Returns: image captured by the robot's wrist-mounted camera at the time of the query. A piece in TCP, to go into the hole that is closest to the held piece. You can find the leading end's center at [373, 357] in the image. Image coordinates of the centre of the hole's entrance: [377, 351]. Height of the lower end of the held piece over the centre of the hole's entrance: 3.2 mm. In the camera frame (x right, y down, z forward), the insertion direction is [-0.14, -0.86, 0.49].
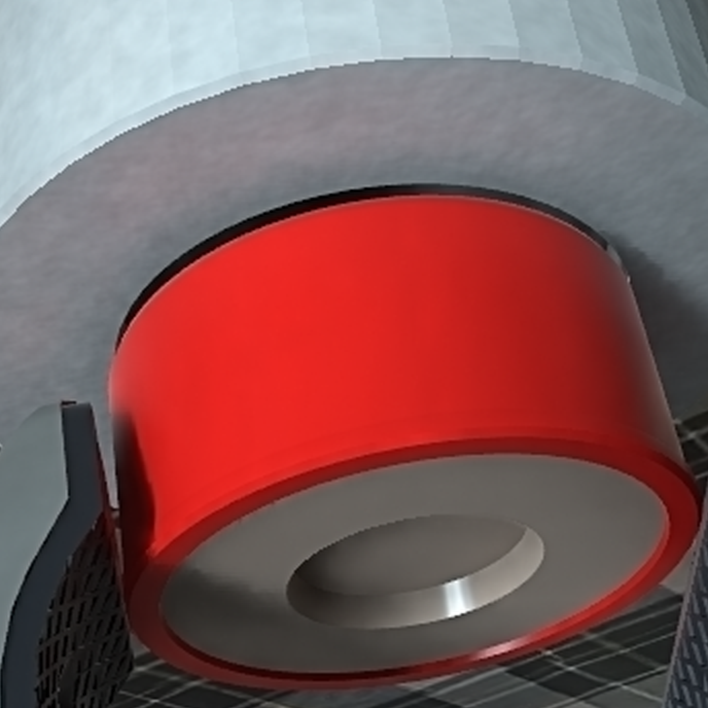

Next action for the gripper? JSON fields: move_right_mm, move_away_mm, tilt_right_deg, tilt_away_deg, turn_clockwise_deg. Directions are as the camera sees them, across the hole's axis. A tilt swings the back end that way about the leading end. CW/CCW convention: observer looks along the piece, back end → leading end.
{"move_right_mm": 0.4, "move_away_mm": 3.9, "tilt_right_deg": -2, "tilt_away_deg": 0, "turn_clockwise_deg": 0}
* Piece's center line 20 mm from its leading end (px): [408, 538]
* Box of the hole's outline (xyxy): [115, 184, 630, 475]
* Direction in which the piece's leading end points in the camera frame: [-0.17, -0.86, 0.49]
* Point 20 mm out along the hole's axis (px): [404, 526]
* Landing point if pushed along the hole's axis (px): [369, 331]
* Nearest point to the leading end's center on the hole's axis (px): [381, 377]
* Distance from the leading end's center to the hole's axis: 3.9 mm
